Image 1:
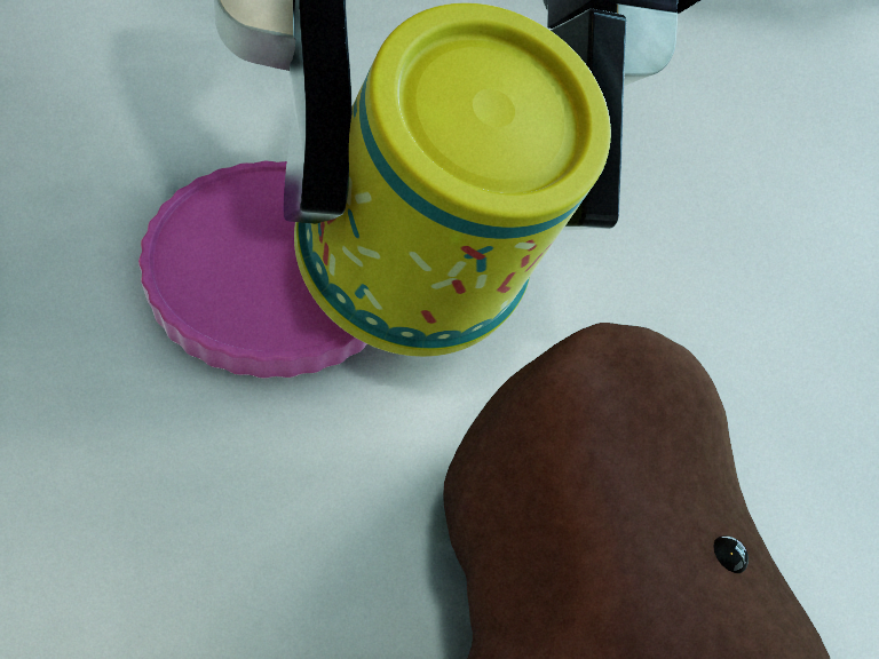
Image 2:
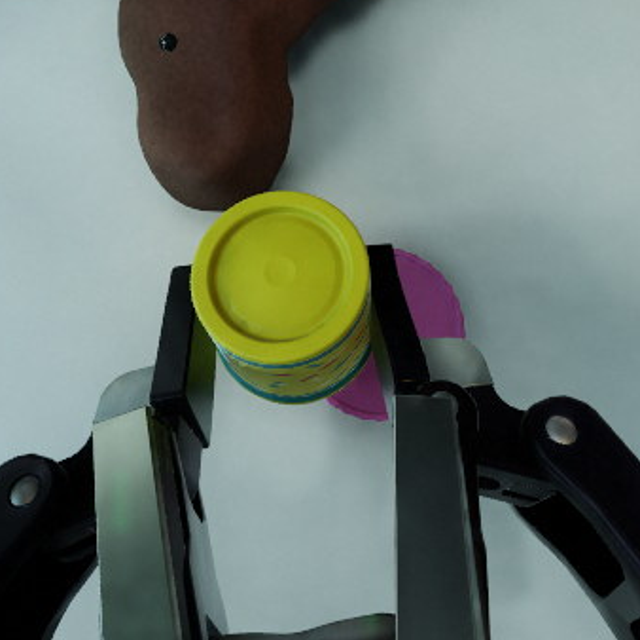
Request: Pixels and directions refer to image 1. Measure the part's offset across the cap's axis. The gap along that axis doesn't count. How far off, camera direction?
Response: 2 mm too close to the camera.
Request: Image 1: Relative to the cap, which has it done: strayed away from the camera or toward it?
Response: toward
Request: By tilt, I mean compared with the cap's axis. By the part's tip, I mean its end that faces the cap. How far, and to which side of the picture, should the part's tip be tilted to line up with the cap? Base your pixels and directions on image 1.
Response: 8° to the right
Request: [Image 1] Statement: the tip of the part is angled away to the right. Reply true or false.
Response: false
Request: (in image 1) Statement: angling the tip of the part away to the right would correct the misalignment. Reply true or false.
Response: true
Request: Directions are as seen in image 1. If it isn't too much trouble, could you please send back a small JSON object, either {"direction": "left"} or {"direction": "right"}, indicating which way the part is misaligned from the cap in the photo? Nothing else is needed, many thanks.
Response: {"direction": "right"}
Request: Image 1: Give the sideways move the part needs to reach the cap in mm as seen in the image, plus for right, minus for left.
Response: -27 mm
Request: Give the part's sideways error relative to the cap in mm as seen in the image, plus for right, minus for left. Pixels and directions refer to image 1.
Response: +27 mm
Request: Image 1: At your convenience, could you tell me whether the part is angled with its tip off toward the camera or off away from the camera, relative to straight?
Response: Away
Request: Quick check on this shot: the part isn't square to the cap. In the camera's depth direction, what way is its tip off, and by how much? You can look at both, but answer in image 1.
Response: Away from the camera, 13°
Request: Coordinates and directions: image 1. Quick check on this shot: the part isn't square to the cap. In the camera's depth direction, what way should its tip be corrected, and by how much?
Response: Toward the camera, 13°
